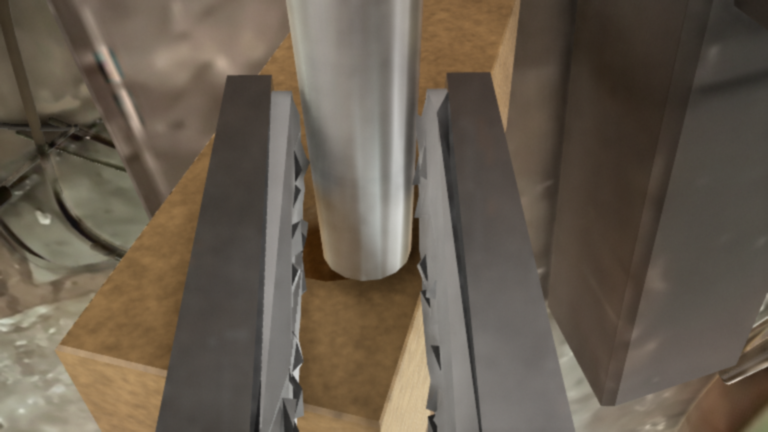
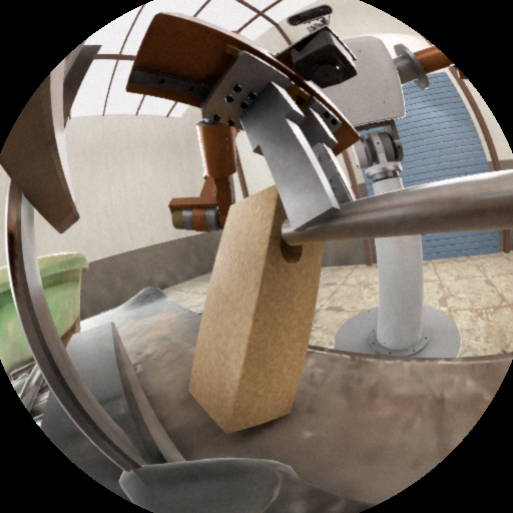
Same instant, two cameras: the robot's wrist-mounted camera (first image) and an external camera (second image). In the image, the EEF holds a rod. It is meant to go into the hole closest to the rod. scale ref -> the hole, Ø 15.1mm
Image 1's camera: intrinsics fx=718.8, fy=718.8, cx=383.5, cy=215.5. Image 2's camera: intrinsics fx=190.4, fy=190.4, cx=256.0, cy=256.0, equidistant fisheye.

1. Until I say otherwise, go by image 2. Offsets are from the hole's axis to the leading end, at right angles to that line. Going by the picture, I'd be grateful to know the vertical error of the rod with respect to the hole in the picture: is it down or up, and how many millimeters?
Up, 6 mm
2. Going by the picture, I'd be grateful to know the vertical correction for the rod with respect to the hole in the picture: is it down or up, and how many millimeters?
Down, 6 mm
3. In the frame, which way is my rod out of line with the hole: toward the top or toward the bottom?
top
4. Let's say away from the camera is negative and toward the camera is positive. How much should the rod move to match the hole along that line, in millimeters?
-4 mm
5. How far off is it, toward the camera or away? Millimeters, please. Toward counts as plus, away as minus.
+4 mm
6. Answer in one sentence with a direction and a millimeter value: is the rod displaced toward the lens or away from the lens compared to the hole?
It is displaced 4 mm toward the lens.
